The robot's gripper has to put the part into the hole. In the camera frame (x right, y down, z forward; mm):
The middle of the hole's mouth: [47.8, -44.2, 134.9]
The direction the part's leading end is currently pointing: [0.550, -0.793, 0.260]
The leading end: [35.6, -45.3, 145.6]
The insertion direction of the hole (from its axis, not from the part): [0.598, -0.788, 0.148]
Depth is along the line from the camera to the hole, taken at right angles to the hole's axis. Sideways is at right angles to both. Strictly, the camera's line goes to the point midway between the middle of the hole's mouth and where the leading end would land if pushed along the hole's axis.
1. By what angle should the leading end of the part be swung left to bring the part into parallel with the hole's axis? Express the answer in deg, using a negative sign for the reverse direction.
-3

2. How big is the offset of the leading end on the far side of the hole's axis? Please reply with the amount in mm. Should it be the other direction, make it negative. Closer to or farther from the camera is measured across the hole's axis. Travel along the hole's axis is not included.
+11

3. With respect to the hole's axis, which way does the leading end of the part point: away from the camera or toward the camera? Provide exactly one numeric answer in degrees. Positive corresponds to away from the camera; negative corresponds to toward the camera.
+6

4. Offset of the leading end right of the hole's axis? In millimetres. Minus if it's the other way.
-11
